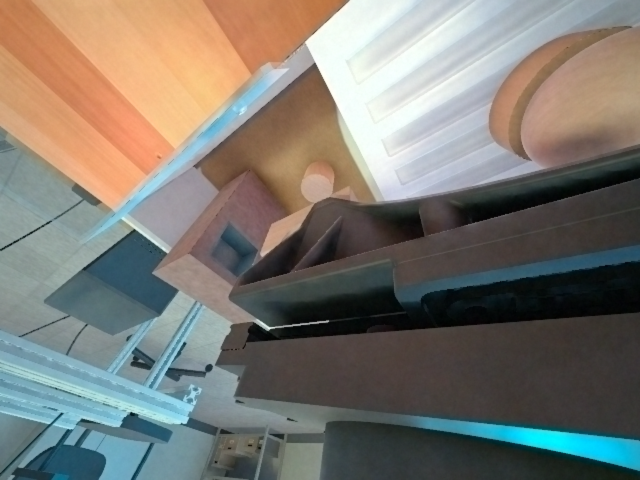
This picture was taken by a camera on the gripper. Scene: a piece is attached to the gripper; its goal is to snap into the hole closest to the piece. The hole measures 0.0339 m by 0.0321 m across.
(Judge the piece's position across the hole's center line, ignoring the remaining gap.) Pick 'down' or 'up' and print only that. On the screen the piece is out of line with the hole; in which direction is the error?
down
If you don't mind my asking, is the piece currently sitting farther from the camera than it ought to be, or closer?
farther
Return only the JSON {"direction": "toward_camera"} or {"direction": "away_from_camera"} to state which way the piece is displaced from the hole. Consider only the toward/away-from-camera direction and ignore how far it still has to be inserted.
{"direction": "away_from_camera"}
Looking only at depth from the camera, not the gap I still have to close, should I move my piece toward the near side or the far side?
Toward the near side.
